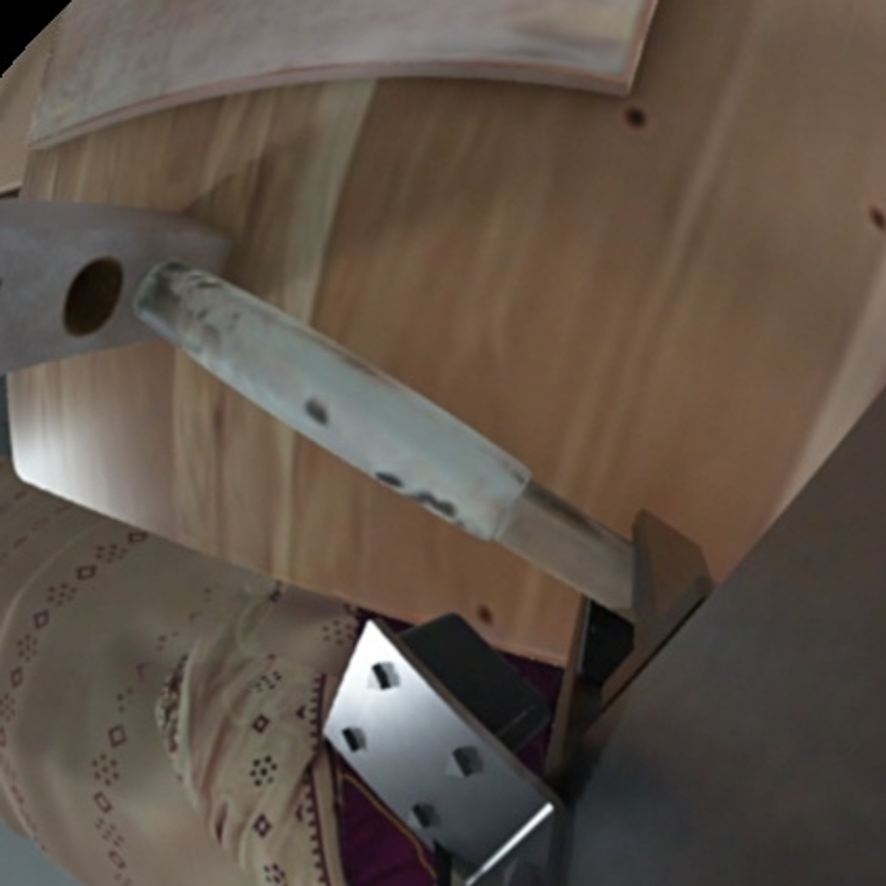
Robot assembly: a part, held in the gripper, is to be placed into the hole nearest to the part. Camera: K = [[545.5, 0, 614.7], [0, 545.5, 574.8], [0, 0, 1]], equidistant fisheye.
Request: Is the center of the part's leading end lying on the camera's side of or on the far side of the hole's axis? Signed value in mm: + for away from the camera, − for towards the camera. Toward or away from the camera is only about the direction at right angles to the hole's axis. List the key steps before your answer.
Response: Leading end at [154, 285], hole at [93, 297]
Gap along the axis ≈ 15.8 mm
Pushed straight in, it lands at [129, 271]
Its miss has a component of 18.4 px away from the camera
Scale that way ≈ 1.77 px/mm
Offset = 18.4 / 1.77 = 10.4 mm
Answer: 10.4

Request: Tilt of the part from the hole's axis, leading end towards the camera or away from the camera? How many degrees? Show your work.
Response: If it were straight, the part would be seen about 48° from end-on
It's seen about 47° from end-on
Its tail end leans 48 - 47 = 1° towards the camera, so its leading end points away from the camera
Answer: Away, 1°

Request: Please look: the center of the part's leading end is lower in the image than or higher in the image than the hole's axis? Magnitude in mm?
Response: Higher, 13.4 mm

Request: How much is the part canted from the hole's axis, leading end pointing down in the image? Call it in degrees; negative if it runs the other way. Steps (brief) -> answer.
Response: Leading end at [154, 285]
50 mm back along its center line: [246, 342]
If it were straight, that would be at [249, 338]
The difference has a component of 5.2 px down in the image
At about 3.28 px/mm, that's 5.2 / 3.28 = 1.6 mm
Its tail end leans asin(1.6 / 50) = 2° that way, so its leading end points up in the image
Answer: -2
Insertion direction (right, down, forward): [-0.84, -0.48, -0.25]
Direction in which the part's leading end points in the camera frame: [-0.82, -0.51, -0.24]
